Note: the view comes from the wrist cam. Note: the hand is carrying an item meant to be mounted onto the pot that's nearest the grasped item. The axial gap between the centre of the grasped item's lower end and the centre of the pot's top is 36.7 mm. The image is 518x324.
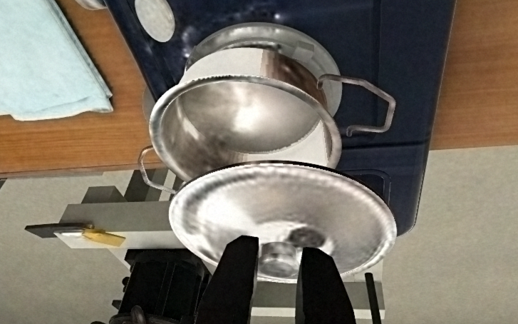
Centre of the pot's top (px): [243, 150]
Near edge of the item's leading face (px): [295, 159]
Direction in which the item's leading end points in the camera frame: [0.09, -0.70, 0.71]
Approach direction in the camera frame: [0.08, -0.72, 0.69]
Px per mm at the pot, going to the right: 2.1
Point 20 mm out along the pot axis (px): [238, 185]
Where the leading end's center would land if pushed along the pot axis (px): [285, 162]

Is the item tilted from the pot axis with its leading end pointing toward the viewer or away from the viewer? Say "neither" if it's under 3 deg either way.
neither

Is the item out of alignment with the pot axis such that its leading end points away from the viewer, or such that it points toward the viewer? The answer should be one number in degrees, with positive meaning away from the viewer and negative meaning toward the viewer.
2

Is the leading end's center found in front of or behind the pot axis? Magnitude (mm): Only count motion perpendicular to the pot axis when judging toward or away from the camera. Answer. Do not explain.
Behind, 6.2 mm

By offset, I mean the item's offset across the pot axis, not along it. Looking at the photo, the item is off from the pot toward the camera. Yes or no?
No

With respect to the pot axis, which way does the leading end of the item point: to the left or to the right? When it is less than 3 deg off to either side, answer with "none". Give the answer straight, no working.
none

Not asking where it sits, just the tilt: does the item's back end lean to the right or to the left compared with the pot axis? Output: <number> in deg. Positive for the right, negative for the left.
-1
